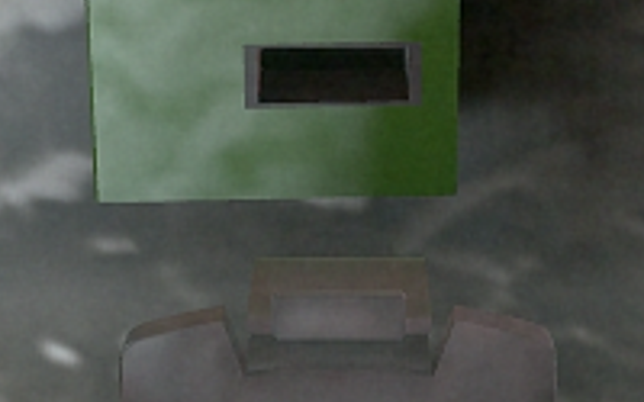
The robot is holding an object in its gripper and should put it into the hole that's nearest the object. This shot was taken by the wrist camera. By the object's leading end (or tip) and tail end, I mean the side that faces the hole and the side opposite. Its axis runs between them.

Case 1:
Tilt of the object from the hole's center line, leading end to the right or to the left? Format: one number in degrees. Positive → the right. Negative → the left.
1

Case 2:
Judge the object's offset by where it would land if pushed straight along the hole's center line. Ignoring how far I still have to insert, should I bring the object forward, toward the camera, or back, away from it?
I should bring it forward.

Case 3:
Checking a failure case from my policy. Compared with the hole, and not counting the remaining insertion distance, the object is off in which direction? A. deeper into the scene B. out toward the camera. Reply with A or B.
A
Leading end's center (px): (339,266)
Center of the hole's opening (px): (333,75)
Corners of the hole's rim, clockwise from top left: (256,49), (408,46), (408,101), (258,103)
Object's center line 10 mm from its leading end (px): (338,355)
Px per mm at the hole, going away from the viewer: 12.3
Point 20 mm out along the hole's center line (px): (334,201)
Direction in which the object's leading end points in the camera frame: [-0.02, -0.23, 0.97]
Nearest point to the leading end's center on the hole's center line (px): (335,224)
